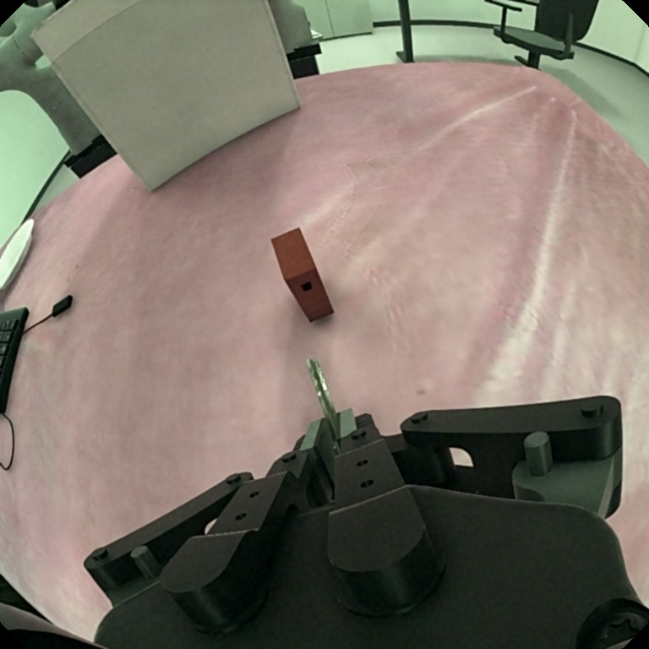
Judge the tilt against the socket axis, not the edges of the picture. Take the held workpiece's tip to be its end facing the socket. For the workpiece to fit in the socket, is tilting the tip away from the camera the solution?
Yes

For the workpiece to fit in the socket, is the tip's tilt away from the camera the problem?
No

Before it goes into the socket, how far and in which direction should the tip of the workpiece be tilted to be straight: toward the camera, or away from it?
4.9° away from the camera

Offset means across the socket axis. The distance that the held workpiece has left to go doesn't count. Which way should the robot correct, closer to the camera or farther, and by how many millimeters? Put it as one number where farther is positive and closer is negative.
-3.8 mm

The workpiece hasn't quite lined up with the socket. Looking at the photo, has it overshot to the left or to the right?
It has overshot to the left.
